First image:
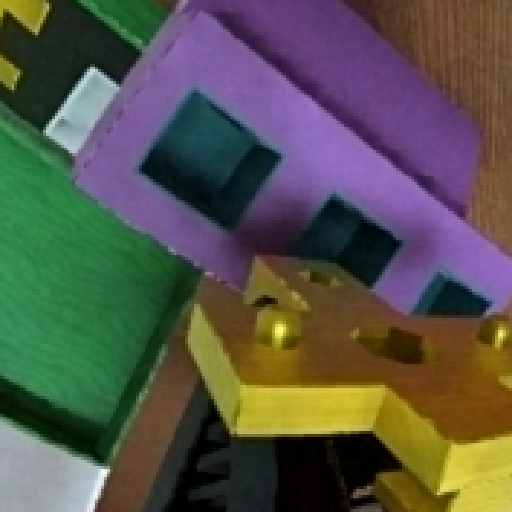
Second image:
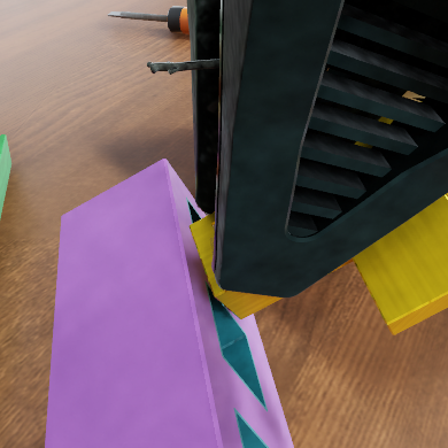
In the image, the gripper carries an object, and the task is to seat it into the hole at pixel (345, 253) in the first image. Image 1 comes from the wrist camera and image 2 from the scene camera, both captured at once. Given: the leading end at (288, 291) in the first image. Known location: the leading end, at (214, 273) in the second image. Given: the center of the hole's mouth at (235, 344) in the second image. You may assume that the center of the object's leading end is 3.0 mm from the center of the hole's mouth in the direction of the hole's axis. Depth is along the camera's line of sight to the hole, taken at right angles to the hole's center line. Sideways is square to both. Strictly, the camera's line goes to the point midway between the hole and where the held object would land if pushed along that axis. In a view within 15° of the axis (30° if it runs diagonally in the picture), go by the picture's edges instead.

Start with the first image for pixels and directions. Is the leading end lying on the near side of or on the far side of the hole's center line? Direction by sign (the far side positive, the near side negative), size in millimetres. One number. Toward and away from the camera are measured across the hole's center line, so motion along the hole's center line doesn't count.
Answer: -5.5
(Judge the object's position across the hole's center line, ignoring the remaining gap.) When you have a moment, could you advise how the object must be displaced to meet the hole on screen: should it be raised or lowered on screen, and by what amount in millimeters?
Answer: Raised, 12.3 mm
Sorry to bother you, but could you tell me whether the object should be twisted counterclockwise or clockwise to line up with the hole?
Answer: Clockwise
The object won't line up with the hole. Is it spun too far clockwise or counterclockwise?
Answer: It's spun 22.2° too far counterclockwise.
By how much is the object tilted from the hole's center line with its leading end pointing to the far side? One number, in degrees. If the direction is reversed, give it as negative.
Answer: -1.4
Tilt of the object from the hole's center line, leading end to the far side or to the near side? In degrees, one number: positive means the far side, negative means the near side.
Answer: -1.4
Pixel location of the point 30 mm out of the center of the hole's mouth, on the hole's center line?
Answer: (433, 315)
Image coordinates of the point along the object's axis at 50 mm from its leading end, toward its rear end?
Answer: (459, 453)
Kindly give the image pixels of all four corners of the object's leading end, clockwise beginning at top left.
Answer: (254, 252), (335, 263), (319, 325), (238, 319)
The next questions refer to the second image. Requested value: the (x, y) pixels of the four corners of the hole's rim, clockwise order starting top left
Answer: (206, 284), (245, 335), (266, 408), (223, 355)
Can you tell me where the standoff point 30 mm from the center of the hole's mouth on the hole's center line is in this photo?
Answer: (376, 266)
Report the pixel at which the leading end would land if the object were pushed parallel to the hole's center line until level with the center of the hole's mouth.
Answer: (200, 281)
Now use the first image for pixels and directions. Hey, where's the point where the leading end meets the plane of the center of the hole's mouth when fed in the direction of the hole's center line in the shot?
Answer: (282, 285)
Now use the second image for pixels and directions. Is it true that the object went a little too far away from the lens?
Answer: No
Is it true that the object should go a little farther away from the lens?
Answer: Yes
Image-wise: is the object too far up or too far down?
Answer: Too far up
